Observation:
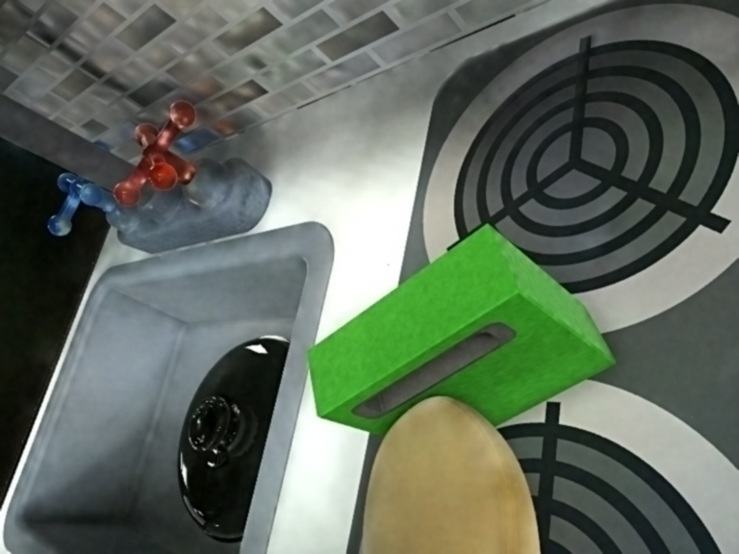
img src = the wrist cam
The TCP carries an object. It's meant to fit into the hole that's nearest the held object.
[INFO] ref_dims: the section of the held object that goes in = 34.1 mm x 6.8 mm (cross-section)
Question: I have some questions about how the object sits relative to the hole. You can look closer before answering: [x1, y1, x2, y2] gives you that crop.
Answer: [260, 214, 600, 554]
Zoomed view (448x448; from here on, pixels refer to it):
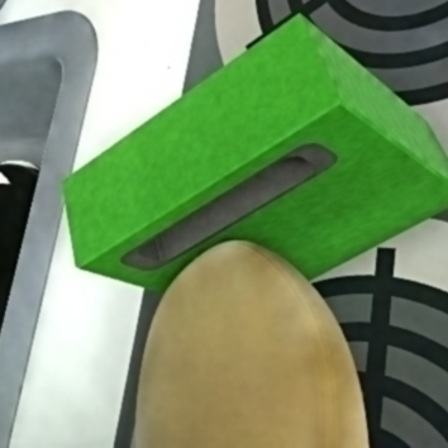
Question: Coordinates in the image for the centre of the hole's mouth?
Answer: [223, 212]
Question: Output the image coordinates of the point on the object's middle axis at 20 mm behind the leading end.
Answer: [227, 358]
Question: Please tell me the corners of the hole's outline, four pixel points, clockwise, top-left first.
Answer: [132, 252], [294, 152], [321, 169], [163, 263]
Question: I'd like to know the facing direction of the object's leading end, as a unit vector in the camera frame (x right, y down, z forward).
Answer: [-0.15, -0.66, 0.74]
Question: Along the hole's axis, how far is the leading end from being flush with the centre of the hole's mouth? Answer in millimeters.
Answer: 1.4 mm
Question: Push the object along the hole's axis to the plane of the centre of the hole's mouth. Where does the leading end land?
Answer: [200, 253]
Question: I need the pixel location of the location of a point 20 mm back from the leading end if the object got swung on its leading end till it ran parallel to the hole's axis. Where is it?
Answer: [231, 364]
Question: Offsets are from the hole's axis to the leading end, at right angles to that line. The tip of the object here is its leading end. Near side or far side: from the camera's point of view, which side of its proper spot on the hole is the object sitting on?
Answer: Far side
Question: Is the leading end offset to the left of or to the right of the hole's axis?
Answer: left
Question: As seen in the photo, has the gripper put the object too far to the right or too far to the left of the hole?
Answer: It has put it too far to the left.
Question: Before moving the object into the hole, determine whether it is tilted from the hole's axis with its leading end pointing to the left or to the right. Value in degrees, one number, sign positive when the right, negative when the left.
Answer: 1
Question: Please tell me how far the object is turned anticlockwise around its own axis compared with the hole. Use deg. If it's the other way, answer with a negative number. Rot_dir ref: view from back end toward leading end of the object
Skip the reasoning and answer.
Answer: 7
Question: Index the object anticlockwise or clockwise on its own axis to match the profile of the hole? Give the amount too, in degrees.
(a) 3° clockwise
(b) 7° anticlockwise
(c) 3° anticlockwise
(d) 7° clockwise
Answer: d
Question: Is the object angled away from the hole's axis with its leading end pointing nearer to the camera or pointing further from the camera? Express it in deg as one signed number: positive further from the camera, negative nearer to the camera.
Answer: 9
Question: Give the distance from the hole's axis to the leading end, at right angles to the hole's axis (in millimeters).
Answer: 14.7
